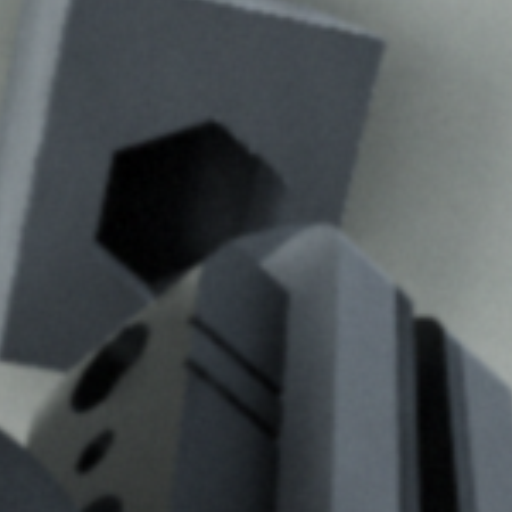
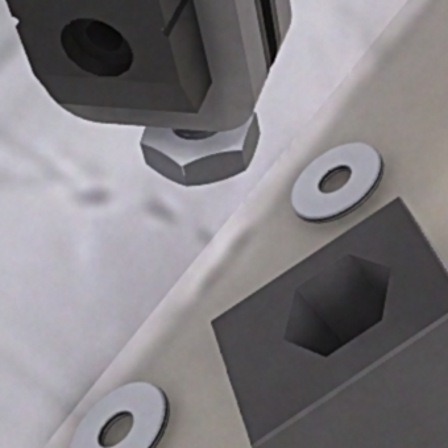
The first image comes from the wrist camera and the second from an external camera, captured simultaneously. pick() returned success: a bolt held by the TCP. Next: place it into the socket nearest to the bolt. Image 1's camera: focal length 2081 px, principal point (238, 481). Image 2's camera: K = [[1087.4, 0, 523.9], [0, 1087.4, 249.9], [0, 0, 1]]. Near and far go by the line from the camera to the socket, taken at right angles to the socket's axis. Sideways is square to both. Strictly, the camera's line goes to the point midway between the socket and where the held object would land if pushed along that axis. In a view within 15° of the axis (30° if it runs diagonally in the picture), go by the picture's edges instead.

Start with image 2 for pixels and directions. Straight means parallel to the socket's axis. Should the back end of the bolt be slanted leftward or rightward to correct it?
It should be slanted leftward.
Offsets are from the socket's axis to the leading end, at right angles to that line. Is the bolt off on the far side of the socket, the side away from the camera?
Yes
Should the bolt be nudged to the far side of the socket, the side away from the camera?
No
